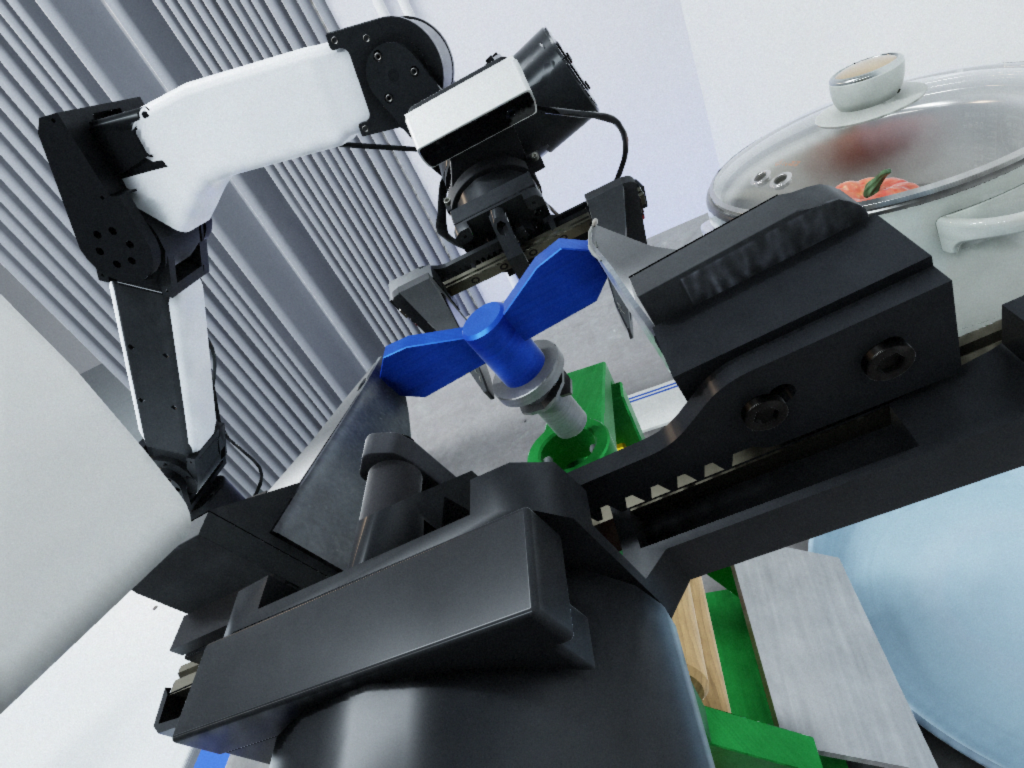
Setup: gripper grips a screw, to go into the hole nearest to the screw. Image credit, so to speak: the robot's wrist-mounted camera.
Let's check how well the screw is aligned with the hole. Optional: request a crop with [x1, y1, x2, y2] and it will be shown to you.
[470, 280, 700, 510]
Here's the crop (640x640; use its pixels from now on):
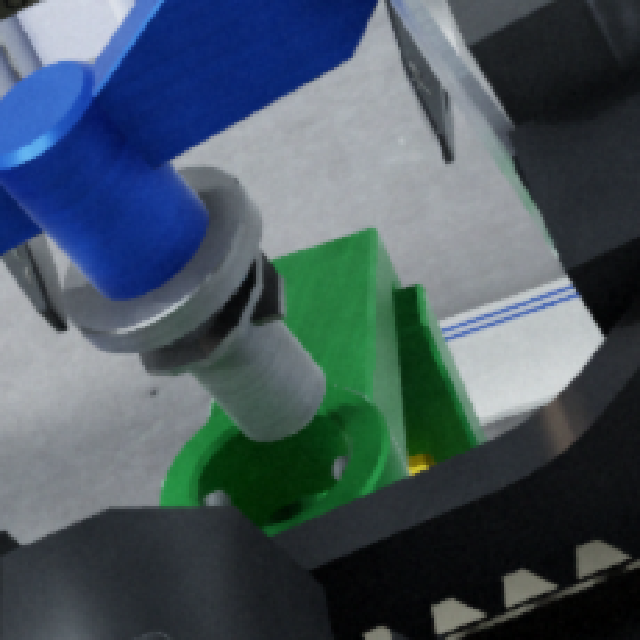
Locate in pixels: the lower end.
(287, 407)
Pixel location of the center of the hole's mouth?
(269, 465)
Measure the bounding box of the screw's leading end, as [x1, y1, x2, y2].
[244, 367, 331, 448]
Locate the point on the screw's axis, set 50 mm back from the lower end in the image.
(44, 123)
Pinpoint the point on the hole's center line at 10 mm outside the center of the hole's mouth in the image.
(237, 405)
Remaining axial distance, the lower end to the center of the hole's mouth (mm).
5.5 mm
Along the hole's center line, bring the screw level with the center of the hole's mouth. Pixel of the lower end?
(303, 440)
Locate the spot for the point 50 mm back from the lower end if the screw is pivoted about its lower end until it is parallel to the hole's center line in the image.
(113, 59)
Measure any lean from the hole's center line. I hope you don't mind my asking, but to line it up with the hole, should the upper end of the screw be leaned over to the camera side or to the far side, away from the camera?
Far side
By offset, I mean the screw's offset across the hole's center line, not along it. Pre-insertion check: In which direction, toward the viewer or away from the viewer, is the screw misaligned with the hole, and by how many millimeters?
Away from the viewer, 1.3 mm
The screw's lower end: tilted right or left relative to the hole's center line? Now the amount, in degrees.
Right, 11 deg
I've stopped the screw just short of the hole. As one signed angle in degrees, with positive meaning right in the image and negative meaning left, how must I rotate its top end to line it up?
11°
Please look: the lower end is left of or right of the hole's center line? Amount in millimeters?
Right, 5.2 mm
